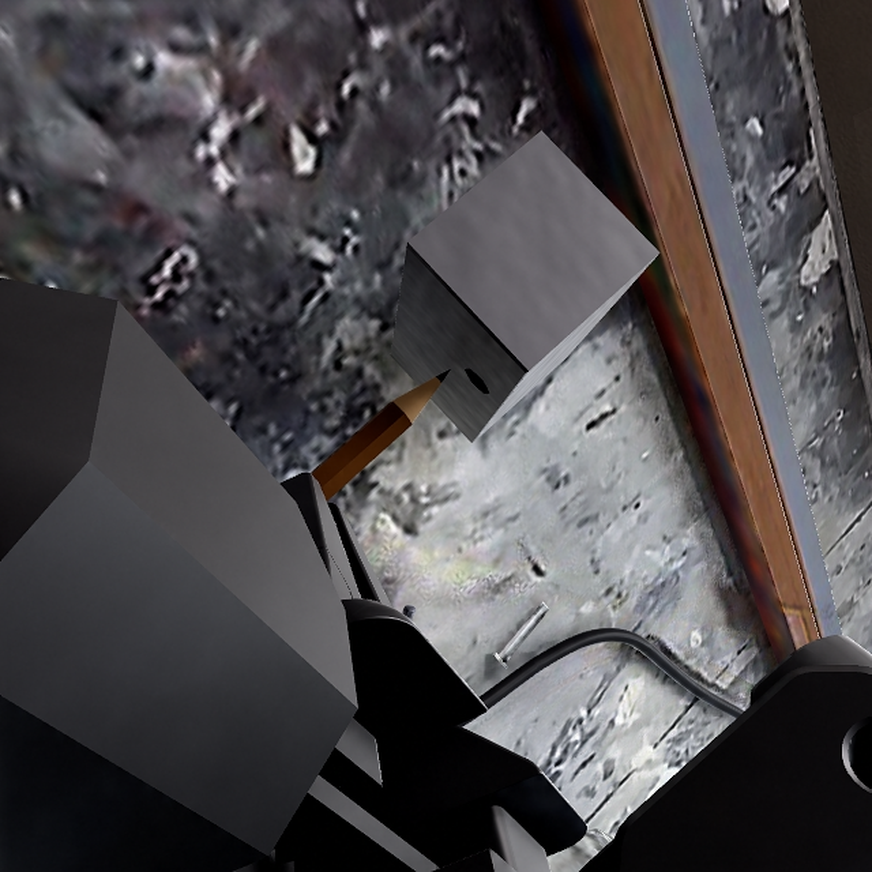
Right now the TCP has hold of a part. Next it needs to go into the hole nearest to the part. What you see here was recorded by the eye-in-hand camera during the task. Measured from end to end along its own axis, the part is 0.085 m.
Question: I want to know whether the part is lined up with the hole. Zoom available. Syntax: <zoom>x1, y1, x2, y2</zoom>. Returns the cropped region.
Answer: <zoom>340, 270, 530, 460</zoom>
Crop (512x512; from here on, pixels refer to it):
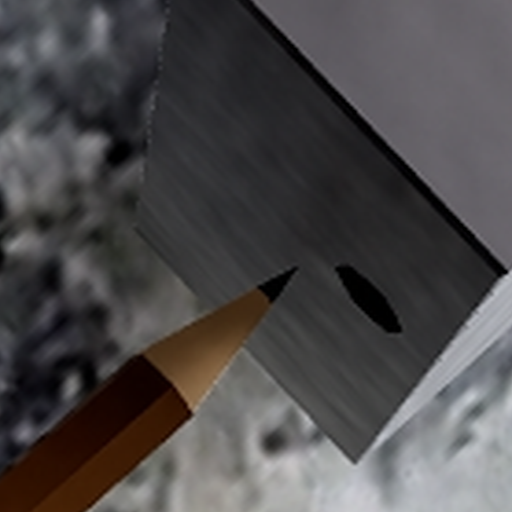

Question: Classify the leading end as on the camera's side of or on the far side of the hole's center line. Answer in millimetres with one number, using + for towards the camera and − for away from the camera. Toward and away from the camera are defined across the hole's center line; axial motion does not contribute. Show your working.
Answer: Leading end at (299, 265), hole at (368, 299)
Gap along the axis ≈ 3.3 mm
Pushed straight in, it lands at (328, 239)
Its miss has a component of 9.7 px towards the camera
Scale that way ≈ 3.29 px/mm
Offset = 9.7 / 3.29 = 2.9 mm
Answer: 2.9

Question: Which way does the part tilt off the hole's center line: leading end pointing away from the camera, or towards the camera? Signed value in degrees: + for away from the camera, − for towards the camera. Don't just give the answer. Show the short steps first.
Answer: If it were straight, the part would be seen about 75° from end-on
It's seen about 75° from end-on
Its back end leans 75 - 75 = 0°
Answer: 0

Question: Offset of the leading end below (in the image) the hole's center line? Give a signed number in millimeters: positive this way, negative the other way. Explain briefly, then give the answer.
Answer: Leading end at (299, 265), hole at (368, 299)
Gap along the axis ≈ 3.3 mm
Pushed straight in, it lands at (328, 239)
Its miss has a component of 71.6 px up in the image
Scale that way ≈ 12.13 px/mm
Offset = 71.6 / 12.13 = 5.9 mm
Answer: -5.9

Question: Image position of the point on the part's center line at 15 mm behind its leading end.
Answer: (163, 385)

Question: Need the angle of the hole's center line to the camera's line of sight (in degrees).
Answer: 74

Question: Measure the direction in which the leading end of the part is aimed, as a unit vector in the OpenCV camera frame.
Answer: [0.73, -0.66, 0.19]

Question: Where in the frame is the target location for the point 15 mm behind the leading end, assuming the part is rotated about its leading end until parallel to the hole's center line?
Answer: (162, 384)

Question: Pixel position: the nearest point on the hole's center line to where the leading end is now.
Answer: (340, 324)
